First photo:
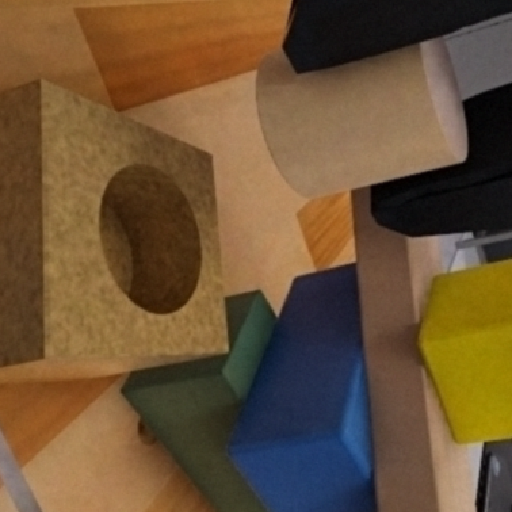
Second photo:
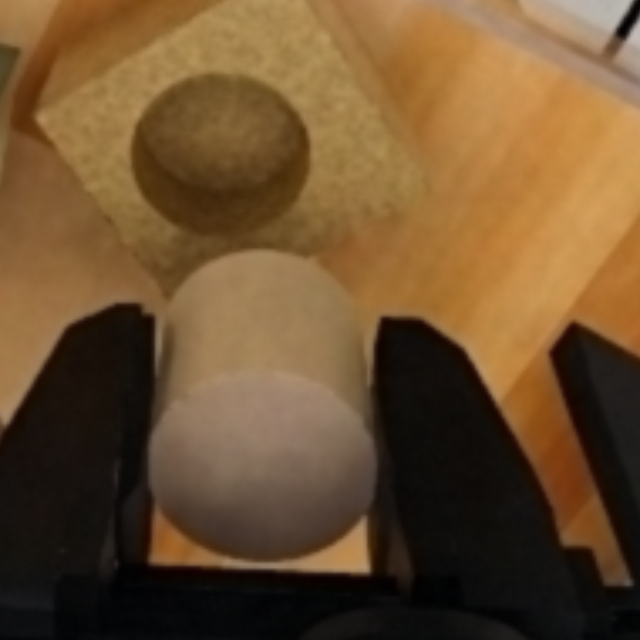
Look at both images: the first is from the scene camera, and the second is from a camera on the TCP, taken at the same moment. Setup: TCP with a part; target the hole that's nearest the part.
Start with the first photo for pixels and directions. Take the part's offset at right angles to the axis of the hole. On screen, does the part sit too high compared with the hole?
Yes
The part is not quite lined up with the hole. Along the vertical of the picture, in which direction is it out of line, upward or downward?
Upward
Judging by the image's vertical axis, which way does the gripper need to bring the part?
Down
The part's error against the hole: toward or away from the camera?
Away
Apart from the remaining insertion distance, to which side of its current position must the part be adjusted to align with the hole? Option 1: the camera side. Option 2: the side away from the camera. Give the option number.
1
